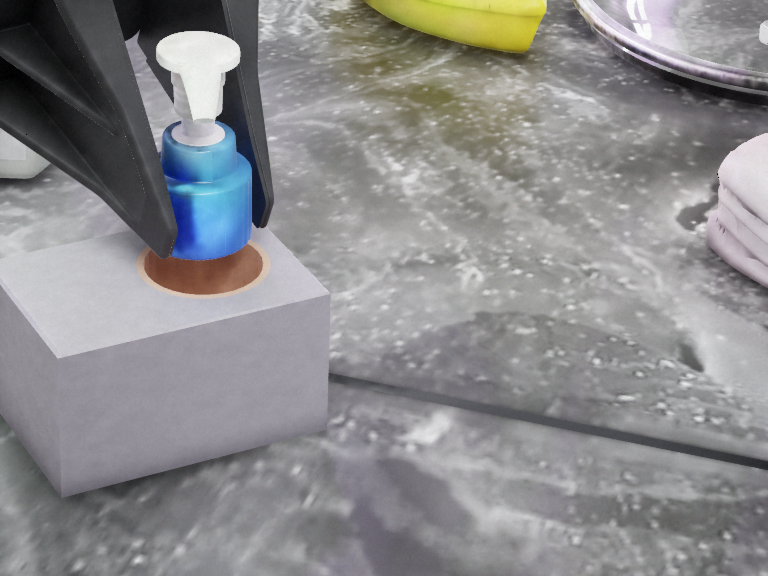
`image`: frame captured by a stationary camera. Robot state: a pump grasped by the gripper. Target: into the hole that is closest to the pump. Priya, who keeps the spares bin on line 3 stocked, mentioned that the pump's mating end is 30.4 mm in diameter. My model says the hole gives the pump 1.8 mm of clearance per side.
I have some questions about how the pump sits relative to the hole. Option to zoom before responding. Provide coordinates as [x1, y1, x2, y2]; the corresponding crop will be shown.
[0, 0, 390, 390]
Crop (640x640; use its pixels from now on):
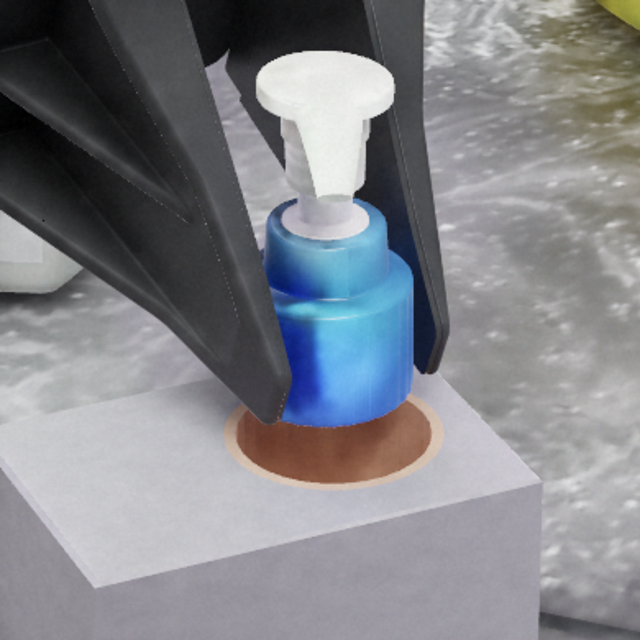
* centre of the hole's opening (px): [333, 432]
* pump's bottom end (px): [324, 385]
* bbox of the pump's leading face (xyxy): [237, 342, 412, 429]
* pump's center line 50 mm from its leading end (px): [326, 123]
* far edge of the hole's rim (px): [333, 383]
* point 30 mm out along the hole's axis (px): [334, 279]
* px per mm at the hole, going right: 5.8
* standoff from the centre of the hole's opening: 8 mm
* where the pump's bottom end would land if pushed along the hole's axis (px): [324, 425]
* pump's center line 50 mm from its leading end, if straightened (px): [325, 123]

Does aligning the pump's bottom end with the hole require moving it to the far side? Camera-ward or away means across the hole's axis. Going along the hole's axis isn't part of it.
no

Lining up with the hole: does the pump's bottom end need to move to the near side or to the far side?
near side

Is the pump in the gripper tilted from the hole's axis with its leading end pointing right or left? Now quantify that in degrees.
0°

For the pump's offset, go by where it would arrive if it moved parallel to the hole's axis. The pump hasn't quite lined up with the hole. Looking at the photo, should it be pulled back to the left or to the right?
It should be pulled back to the right.

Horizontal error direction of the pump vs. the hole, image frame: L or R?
L
